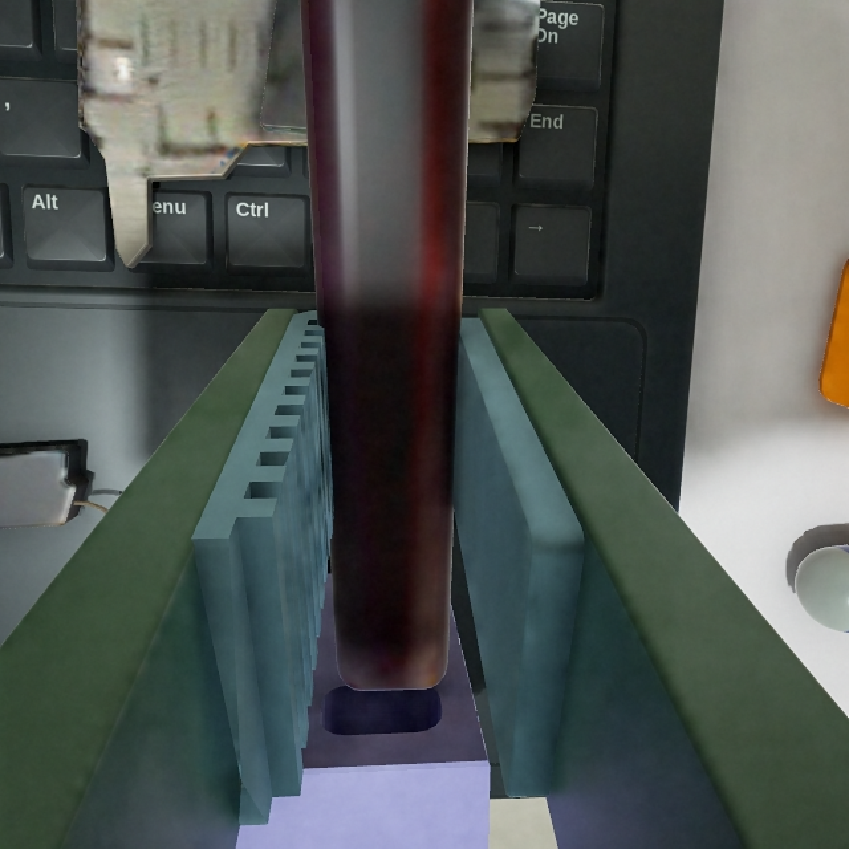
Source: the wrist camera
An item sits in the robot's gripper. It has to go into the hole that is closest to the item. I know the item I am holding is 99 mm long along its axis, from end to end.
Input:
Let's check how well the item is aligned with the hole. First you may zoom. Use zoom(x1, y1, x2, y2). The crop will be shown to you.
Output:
zoom(110, 310, 600, 800)
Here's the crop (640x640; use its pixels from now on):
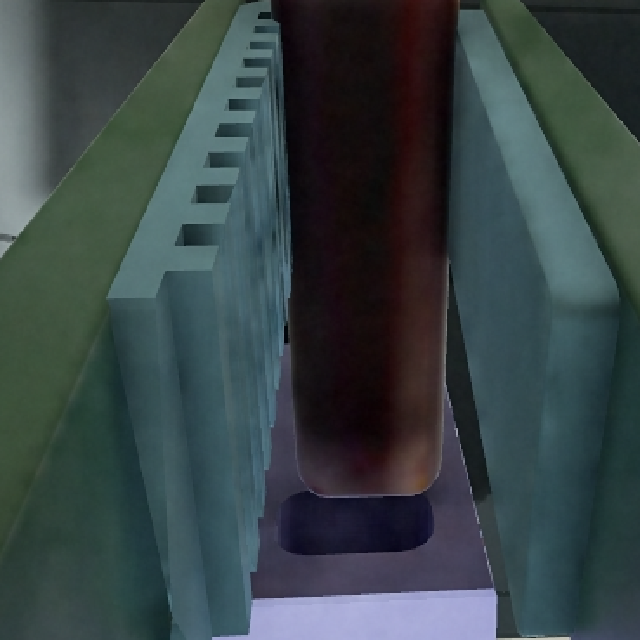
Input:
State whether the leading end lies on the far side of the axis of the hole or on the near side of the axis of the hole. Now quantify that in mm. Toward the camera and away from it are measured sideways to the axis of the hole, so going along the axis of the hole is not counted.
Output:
5 mm to the far side
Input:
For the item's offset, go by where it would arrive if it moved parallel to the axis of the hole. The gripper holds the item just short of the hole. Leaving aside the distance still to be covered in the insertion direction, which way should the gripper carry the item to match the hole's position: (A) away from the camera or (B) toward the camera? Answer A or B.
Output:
B
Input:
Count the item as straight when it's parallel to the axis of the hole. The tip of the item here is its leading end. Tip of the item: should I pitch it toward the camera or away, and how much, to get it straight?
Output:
Toward, 15°
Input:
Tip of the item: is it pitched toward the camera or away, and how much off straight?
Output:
Away, 15°
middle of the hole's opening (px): (354, 518)
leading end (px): (370, 475)
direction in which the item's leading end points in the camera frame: [-0.01, 0.91, 0.41]
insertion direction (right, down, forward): [0.00, 0.99, 0.17]
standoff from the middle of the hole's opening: 2 mm
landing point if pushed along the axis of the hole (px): (370, 491)
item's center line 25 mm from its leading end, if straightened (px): (368, 263)
